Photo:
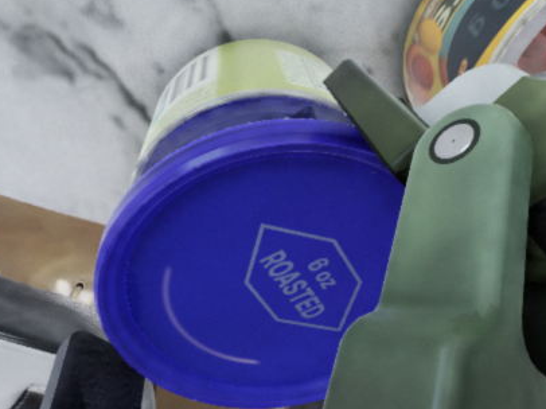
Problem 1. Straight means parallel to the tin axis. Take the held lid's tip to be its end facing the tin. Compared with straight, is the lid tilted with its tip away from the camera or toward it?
It's tilted with its tip toward the camera.
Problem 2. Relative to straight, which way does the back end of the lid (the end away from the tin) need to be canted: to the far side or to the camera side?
Camera side
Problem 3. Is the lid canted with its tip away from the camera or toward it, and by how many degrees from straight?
Tip toward the camera, 2°
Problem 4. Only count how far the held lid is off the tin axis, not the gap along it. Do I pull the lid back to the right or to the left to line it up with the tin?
left
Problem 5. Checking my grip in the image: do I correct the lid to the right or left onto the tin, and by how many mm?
Left, 1 mm
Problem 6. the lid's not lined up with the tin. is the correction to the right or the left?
to the left
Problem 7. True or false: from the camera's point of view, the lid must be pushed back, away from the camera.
True
